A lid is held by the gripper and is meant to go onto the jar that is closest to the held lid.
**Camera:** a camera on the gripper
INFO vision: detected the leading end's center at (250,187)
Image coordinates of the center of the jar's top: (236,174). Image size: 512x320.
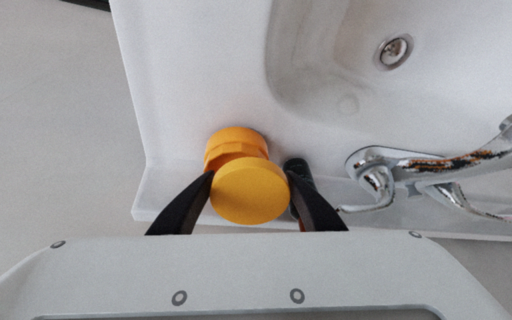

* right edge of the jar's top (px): (268,174)
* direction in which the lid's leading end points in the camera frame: [-0.03, -0.56, 0.83]
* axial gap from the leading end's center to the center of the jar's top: 1.71 cm
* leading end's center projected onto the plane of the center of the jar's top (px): (249,174)

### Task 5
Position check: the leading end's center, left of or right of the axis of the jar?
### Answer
right

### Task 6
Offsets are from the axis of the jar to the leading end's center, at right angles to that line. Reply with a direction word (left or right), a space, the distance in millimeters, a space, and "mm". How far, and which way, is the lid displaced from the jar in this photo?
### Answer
right 13.8 mm

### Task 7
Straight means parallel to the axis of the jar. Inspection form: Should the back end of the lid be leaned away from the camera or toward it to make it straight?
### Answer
The back end should be leaned 11° away from the camera.

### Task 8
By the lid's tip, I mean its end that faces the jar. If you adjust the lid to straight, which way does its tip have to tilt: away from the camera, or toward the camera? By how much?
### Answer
Toward the camera, 11 degrees
